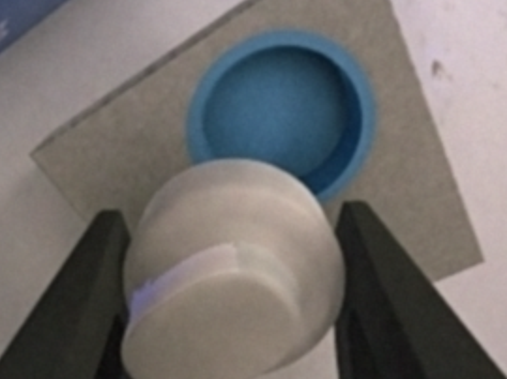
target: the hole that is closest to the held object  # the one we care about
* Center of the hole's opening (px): (279, 133)
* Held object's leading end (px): (232, 252)
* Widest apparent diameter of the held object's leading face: 193 px
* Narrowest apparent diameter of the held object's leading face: 172 px
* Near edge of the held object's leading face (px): (213, 160)
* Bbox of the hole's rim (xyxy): [198, 45, 362, 206]
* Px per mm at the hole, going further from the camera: 4.4
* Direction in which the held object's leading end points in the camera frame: [0.05, -0.45, 0.89]
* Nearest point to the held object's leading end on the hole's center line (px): (300, 194)
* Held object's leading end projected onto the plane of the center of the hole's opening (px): (229, 180)
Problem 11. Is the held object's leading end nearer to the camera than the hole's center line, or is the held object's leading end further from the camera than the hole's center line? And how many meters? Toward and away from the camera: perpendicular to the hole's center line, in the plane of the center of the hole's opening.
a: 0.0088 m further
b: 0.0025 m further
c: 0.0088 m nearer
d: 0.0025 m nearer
a
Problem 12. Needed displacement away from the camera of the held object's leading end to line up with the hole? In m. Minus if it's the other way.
-0.0088
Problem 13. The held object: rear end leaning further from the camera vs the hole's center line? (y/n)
No
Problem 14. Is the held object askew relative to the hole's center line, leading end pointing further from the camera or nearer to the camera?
Further
